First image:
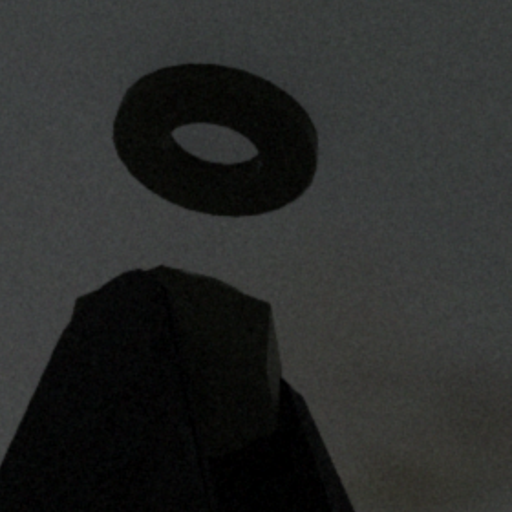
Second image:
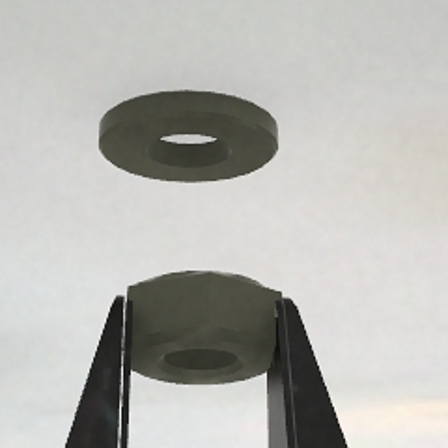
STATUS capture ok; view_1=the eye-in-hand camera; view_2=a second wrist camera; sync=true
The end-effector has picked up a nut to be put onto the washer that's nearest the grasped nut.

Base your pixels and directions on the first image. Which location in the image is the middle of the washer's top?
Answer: [211, 156]

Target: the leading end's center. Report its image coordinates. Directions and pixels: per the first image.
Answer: [181, 323]

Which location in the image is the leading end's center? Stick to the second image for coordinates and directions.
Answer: [201, 296]

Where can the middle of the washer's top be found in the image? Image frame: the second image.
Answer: [188, 151]

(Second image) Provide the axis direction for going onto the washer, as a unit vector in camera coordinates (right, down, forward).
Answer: [-0.01, -0.92, 0.38]

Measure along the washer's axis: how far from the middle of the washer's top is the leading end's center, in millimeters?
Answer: 14 mm

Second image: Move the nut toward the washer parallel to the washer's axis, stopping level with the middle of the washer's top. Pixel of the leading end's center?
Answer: [202, 155]

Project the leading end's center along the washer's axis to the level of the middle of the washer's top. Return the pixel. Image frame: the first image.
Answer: [215, 169]

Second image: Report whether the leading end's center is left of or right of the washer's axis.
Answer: right

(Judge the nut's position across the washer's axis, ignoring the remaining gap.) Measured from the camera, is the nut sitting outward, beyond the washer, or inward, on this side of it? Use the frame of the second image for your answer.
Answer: Outward

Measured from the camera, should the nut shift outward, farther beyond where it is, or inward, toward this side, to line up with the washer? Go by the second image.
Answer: Inward

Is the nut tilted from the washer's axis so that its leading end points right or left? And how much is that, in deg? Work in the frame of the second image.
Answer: 0°

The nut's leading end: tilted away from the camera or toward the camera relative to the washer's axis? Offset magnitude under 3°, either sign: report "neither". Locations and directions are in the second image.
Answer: away

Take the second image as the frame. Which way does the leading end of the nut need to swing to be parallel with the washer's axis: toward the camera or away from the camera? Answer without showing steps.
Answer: toward
